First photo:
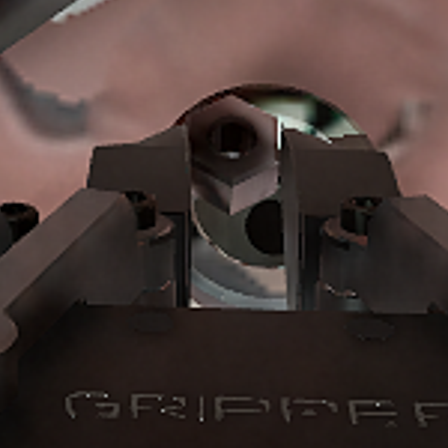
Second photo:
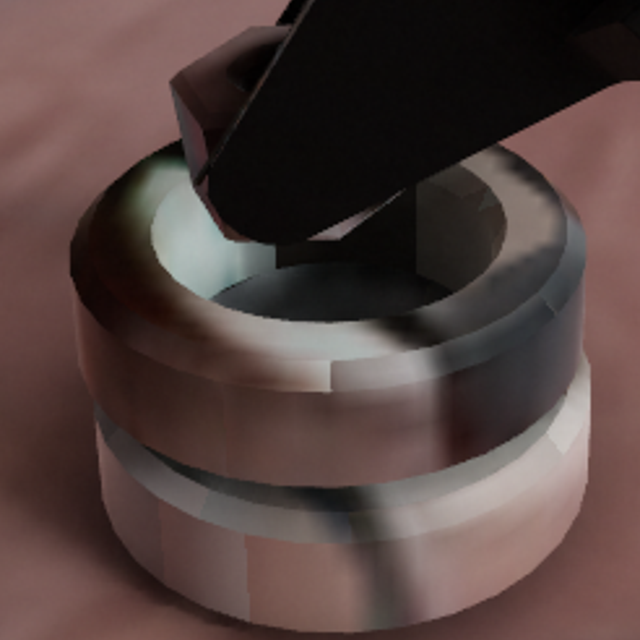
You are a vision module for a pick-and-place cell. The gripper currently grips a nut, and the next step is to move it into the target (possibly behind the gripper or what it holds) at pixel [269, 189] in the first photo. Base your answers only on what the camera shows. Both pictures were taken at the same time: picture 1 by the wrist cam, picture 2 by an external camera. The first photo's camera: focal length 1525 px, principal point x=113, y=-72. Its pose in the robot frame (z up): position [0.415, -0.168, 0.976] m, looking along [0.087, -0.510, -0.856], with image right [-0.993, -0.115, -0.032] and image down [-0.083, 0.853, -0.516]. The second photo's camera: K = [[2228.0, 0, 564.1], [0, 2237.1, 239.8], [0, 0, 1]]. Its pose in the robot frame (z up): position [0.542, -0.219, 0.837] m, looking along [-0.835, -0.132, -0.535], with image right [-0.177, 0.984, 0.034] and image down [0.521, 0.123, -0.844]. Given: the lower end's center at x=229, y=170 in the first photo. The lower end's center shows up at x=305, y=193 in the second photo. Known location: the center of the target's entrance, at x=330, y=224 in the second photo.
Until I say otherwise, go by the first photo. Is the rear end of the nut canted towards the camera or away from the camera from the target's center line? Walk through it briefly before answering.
If it were straight, the nut would be seen about 22° from end-on
It's seen about 30° from end-on
Its rear end leans 30 - 22 = 8° away from the camera, so its lower end points towards the camera
Final answer: away
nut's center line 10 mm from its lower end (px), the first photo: x=231, y=136
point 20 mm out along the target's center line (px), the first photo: x=276, y=139
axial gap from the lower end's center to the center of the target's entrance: 6.4 mm
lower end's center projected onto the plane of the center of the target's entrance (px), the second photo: x=308, y=270
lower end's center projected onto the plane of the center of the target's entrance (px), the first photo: x=228, y=186
